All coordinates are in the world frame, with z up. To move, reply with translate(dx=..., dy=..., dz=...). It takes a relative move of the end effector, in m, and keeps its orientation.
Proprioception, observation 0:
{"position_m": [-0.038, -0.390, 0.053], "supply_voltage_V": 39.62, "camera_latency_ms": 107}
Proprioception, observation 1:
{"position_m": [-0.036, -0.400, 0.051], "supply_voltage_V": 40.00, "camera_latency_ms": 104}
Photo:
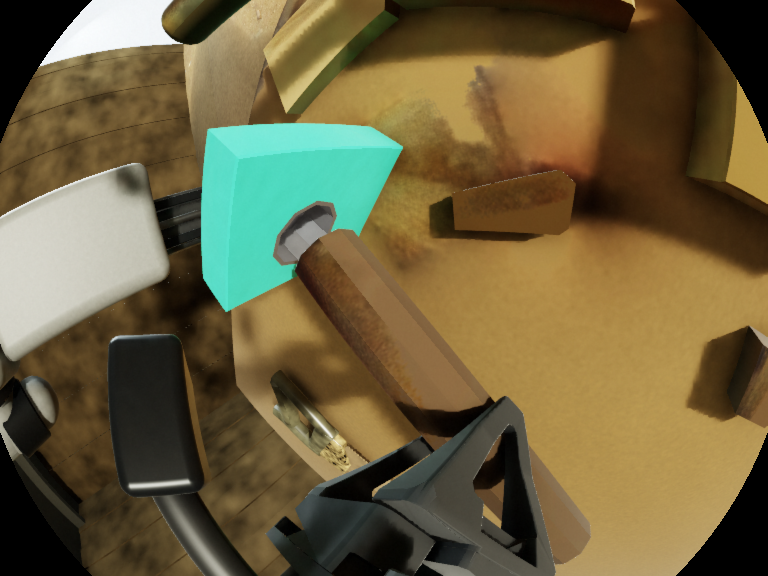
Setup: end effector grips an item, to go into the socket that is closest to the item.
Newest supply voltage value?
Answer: 40.00 V
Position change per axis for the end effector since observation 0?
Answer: [0.002, -0.010, -0.002]
